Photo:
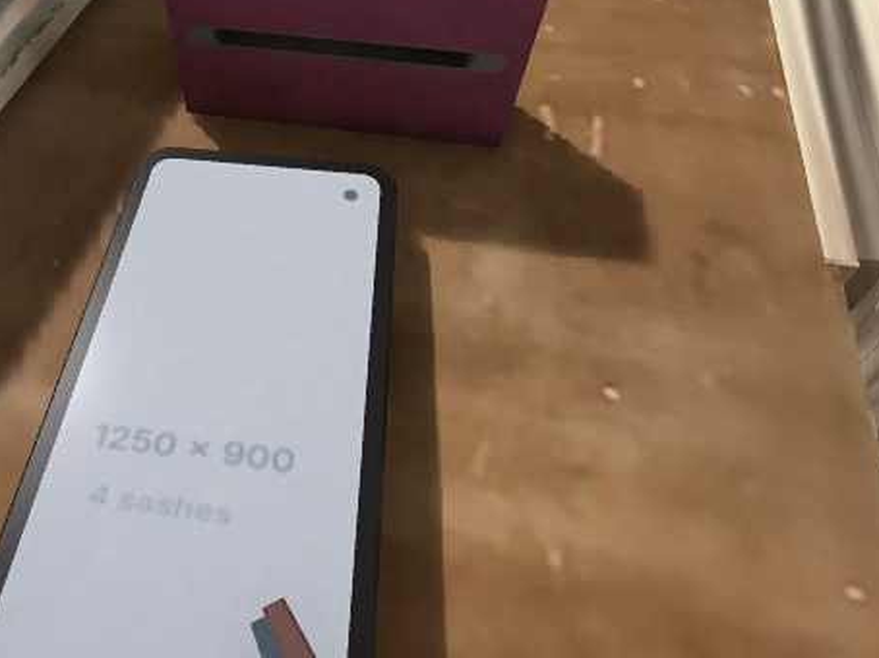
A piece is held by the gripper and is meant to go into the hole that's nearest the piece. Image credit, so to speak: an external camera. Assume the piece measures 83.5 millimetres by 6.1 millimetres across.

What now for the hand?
Tilt the piece's back end 6° away from the viewer, pivoting on its leading end. Move the piece 14.6 mm to the right and 25.8 mm toward the viewer. Then slide it straight in.
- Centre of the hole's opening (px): [340, 48]
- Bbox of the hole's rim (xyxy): [212, 27, 475, 69]
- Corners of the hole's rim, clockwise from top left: [212, 27], [475, 53], [471, 69], [215, 43]
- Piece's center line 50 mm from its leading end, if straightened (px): [237, 291]
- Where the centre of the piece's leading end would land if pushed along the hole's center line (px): [286, 92]
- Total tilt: 6°
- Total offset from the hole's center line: 29.6 mm
